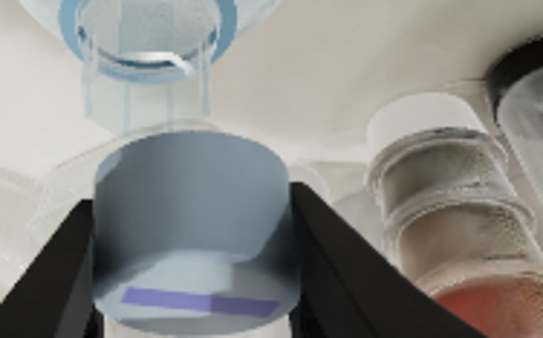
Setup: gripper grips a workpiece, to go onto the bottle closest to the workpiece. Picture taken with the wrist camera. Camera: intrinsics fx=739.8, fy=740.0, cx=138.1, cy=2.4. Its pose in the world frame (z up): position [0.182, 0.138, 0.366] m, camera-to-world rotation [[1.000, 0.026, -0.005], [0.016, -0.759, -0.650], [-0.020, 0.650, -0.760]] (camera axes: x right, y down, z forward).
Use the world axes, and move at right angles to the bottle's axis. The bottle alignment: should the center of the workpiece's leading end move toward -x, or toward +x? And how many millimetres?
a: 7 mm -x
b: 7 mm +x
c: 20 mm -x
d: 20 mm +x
a
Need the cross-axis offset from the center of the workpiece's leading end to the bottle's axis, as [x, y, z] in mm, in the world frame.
[-6.7, -0.8, 0.0]
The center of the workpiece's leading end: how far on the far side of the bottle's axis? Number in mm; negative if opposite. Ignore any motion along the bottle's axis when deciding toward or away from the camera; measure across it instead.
0
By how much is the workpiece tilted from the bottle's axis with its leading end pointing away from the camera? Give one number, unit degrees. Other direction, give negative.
-6
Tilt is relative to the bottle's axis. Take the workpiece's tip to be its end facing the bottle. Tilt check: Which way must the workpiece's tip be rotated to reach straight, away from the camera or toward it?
The tip must be rotated 6° away from the camera.
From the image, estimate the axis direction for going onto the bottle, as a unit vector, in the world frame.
[0.00, 0.00, -1.00]
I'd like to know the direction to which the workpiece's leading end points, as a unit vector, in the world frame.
[-0.01, 0.11, -0.99]
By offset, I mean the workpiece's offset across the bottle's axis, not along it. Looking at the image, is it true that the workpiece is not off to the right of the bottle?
No
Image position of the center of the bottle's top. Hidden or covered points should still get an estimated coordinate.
[146, 99]
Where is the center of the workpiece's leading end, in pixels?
[190, 184]
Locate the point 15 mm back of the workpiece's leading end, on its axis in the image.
[195, 286]
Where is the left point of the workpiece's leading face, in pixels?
[93, 185]
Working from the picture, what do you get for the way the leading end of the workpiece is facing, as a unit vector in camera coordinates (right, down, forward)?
[0.01, -0.73, 0.68]
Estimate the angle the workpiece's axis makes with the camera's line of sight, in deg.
61 deg
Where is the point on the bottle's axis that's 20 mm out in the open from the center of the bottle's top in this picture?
[144, 202]
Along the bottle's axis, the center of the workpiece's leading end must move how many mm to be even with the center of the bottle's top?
17 mm
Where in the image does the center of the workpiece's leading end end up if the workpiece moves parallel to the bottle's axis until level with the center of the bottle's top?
[187, 96]
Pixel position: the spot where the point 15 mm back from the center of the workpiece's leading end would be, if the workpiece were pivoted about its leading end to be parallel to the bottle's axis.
[194, 280]
